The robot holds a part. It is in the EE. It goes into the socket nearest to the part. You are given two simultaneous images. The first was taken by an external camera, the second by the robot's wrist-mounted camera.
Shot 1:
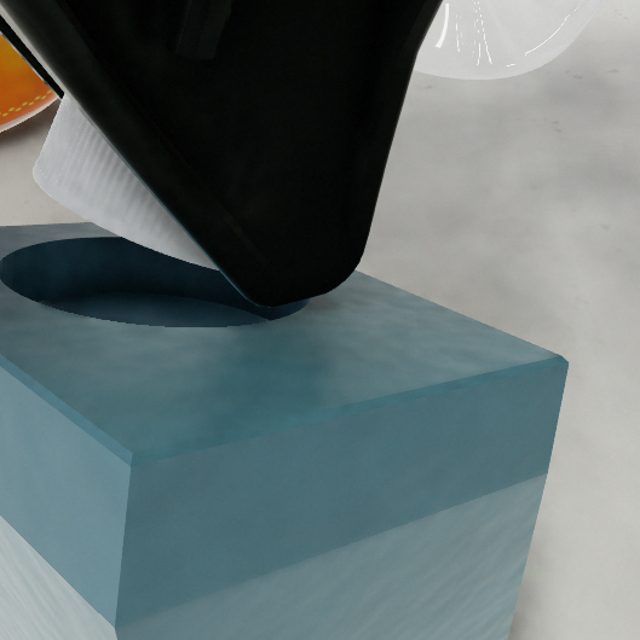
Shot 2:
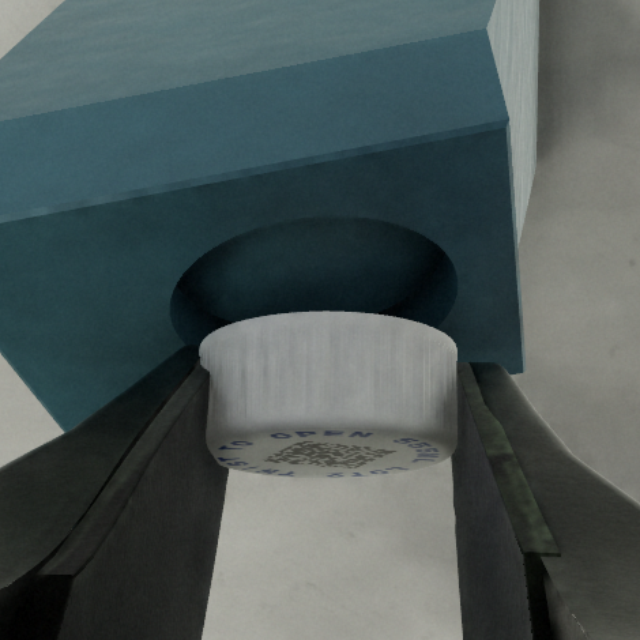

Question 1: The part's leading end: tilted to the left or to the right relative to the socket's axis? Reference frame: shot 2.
right

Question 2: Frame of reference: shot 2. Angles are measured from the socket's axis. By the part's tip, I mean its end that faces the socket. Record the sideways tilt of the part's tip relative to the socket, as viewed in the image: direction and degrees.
Right, 7°

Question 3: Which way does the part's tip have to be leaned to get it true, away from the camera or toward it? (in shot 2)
Away

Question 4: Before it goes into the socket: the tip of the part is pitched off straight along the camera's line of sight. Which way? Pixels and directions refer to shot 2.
Toward the lens
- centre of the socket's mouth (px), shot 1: (160, 276)
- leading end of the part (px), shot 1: (164, 219)
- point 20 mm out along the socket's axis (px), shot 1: (177, 103)
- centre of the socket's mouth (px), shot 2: (315, 304)
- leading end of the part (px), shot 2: (328, 351)
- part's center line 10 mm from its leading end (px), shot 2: (328, 434)
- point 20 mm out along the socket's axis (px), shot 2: (334, 453)
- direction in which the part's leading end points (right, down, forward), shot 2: [-0.01, -0.94, 0.34]
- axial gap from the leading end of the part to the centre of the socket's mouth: 0.7 cm
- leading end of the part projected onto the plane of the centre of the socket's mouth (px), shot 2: (323, 305)
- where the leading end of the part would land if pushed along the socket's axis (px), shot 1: (159, 274)
